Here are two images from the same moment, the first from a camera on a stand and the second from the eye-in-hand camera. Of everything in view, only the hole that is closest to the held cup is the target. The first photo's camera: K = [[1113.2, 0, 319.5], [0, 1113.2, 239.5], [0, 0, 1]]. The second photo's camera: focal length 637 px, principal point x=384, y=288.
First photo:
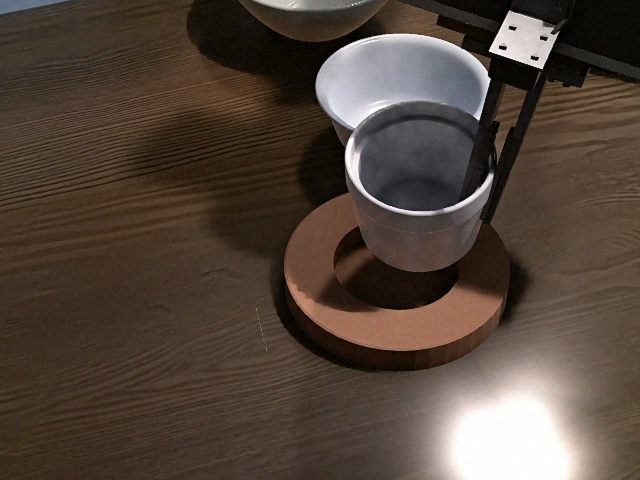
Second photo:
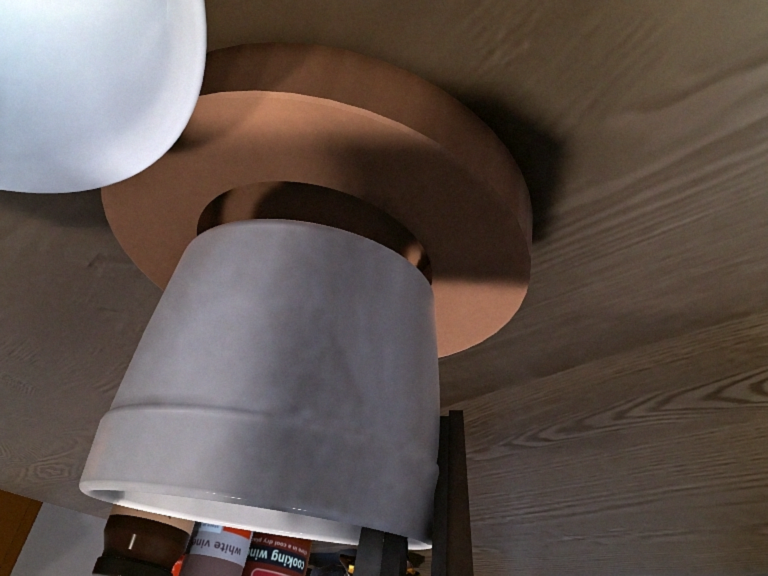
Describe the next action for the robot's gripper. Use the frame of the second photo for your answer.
Swing the held cup's back end 4° left and 8° closer to the camera, pivoting on its leading end. Shift the held cup 18.5 mm farther from the camera. Then slide it straight in.
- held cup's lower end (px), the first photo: x=419, y=225
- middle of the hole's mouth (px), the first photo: x=396, y=261
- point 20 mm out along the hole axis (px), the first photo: x=398, y=238
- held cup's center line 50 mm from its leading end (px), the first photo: x=420, y=172
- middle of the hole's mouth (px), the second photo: x=314, y=264
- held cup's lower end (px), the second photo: x=311, y=280
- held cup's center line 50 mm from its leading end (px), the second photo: x=275, y=457
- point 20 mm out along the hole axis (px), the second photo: x=299, y=316
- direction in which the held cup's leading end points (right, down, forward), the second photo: [0.13, -0.90, 0.42]
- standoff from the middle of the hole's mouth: 17.9 mm
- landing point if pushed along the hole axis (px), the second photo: x=325, y=232
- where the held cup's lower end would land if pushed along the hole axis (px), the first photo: x=417, y=246
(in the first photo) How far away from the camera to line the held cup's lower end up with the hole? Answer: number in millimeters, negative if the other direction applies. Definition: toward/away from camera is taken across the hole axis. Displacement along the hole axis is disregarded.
-14.1
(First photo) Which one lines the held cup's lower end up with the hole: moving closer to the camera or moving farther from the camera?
closer
